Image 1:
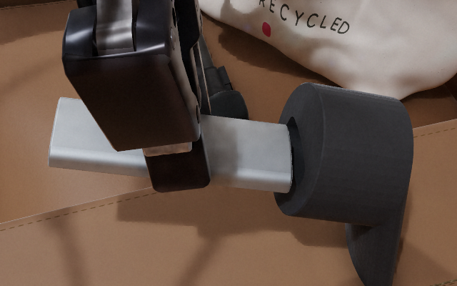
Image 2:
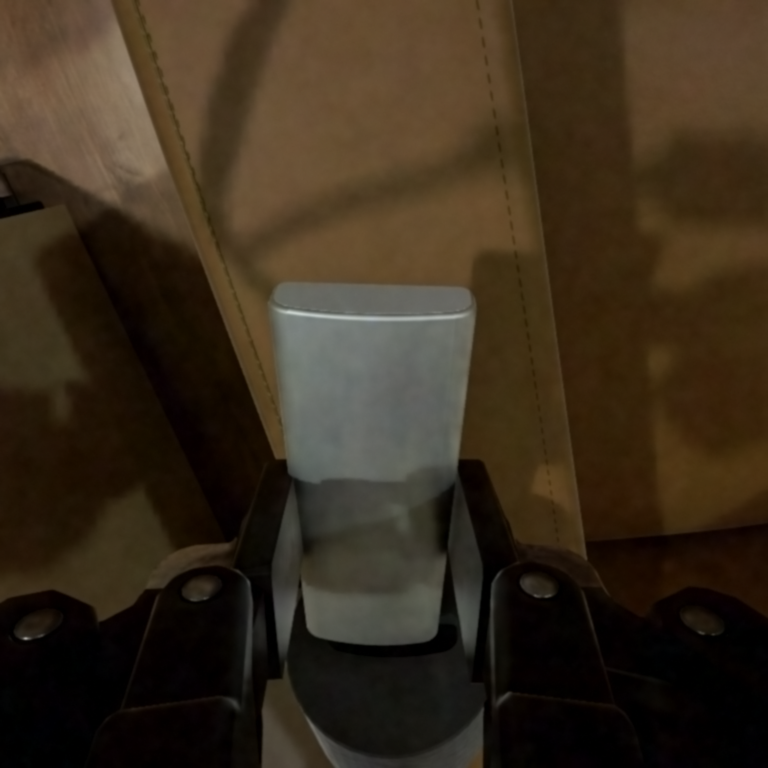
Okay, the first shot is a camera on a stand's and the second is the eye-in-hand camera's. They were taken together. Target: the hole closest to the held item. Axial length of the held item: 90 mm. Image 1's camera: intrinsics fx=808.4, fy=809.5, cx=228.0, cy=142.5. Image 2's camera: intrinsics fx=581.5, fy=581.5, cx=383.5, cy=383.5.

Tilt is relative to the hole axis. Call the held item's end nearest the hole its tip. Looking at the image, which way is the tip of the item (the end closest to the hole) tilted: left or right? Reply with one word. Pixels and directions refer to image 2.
left
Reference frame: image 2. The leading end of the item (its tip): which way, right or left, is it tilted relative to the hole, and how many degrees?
Left, 6°
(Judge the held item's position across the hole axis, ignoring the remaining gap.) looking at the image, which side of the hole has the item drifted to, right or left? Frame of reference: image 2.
left
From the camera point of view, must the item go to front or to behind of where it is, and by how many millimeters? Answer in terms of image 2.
To front, 1 mm
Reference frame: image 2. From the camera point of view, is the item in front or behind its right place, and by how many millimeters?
Behind, 1 mm
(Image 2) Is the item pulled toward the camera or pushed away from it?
pushed
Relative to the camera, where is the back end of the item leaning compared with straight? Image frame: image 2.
Away from the camera
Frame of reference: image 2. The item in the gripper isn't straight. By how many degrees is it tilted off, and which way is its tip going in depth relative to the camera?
6°, tip toward the camera
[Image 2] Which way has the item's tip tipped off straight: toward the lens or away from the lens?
Toward the lens, by 6°.
